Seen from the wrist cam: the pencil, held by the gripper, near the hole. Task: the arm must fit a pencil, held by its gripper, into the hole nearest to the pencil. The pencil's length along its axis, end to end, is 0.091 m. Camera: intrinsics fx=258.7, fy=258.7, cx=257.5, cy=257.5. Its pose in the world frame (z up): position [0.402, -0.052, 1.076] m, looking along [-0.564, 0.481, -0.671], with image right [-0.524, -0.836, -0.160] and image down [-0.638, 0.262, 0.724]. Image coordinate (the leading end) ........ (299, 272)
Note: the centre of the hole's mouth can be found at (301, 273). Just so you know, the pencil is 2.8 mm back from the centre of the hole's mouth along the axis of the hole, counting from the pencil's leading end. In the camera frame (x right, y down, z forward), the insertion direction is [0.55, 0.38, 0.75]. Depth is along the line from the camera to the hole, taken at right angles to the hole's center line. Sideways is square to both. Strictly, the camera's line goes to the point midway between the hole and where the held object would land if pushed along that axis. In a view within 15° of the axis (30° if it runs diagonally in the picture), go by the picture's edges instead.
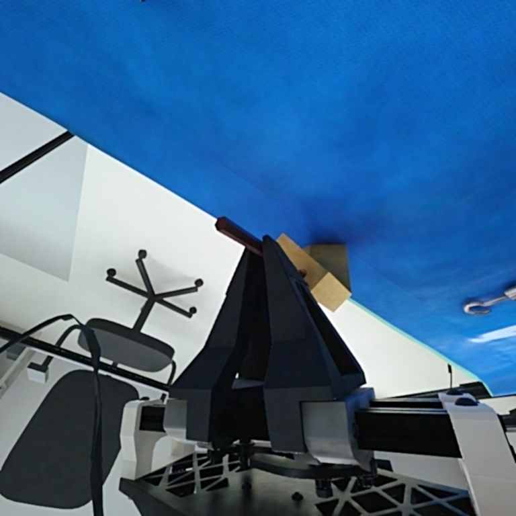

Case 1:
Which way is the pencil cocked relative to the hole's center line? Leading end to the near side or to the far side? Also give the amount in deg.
7 degrees to the far side
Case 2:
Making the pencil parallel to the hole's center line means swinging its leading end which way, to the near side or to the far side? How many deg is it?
7 degrees to the near side
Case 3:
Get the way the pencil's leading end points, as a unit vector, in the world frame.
[-0.90, 0.05, -0.43]
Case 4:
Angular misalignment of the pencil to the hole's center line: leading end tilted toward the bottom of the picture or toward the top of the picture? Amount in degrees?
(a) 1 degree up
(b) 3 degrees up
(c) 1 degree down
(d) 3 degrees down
b
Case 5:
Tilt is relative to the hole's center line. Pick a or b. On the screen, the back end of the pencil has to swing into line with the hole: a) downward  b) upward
b
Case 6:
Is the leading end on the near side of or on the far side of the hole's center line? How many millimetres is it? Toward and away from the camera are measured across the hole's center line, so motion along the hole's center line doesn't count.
0.3 mm to the far side
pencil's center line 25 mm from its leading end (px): (285, 263)
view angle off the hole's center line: 32 degrees
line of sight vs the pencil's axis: 25 degrees
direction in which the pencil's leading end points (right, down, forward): [0.50, 0.27, 0.82]
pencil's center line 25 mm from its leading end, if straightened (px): (282, 259)
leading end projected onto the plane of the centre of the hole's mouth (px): (301, 273)
